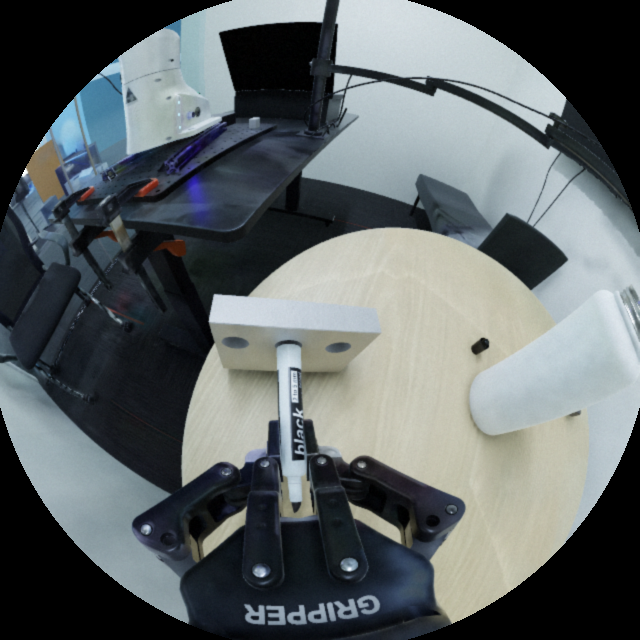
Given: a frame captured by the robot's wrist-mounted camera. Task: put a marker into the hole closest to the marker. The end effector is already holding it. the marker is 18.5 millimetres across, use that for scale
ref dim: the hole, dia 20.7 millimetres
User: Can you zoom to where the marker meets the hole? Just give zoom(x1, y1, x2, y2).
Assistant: zoom(230, 310, 350, 430)
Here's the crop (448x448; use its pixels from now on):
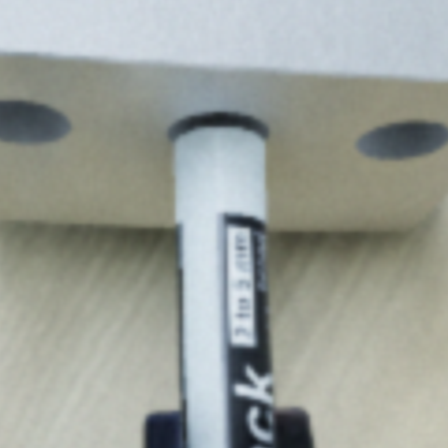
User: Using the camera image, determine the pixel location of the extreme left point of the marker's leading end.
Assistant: (174,145)
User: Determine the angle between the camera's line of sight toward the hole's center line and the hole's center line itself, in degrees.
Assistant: 66°
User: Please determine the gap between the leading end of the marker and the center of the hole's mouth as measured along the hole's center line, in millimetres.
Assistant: 1.0 mm
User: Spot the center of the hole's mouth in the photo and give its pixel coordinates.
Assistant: (218,134)
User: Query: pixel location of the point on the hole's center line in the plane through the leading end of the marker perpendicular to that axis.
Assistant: (218,138)
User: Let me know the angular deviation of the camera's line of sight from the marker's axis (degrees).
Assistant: 66°
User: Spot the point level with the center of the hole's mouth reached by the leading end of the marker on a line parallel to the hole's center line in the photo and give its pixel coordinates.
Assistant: (219,140)
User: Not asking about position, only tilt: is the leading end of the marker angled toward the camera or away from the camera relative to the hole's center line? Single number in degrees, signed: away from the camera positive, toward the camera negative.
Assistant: 1
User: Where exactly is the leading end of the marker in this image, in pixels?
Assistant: (219,144)
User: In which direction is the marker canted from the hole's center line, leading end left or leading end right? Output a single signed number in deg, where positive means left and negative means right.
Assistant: -1
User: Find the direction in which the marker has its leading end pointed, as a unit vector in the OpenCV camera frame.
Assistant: [-0.07, -0.86, 0.51]
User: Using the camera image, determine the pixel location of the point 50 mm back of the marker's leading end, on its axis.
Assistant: (226,391)
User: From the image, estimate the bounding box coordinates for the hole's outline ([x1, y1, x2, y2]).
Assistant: [167, 112, 269, 154]
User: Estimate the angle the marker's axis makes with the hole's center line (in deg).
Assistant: 1°
